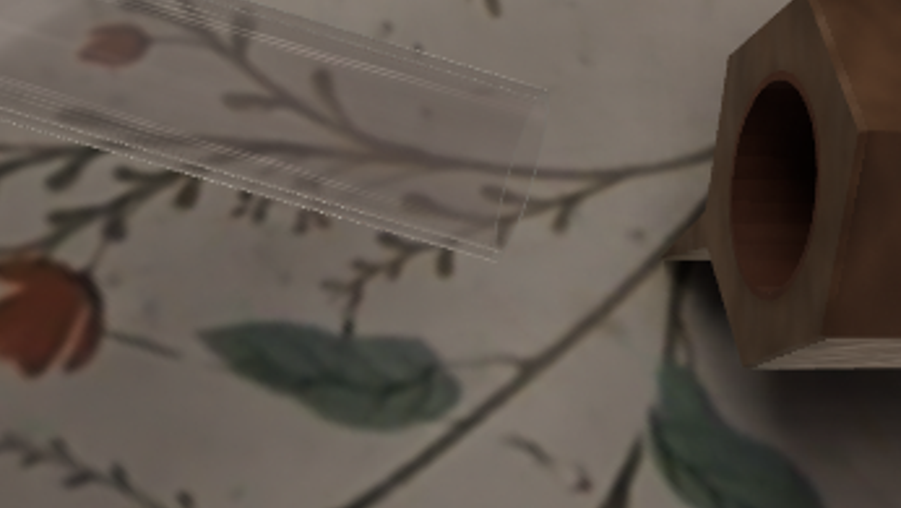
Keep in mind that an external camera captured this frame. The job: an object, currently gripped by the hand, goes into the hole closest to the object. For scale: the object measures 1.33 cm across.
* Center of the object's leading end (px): [520, 176]
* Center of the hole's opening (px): [771, 187]
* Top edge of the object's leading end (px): [544, 89]
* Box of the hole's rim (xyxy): [731, 80, 816, 292]
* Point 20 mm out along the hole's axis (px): [533, 183]
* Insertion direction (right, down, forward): [0.98, -0.03, 0.20]
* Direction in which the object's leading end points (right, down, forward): [0.96, 0.24, 0.16]
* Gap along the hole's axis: 22.0 mm
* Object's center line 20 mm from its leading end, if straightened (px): [257, 172]
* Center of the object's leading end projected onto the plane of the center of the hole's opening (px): [789, 180]
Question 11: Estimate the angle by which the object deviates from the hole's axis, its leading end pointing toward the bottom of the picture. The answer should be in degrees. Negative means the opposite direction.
14.9
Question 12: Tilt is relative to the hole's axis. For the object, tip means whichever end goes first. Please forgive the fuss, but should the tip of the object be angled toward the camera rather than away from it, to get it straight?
No
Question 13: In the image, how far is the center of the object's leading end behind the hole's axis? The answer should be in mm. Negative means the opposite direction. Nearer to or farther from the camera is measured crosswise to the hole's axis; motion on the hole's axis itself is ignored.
-3.4
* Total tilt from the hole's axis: 15.9 degrees
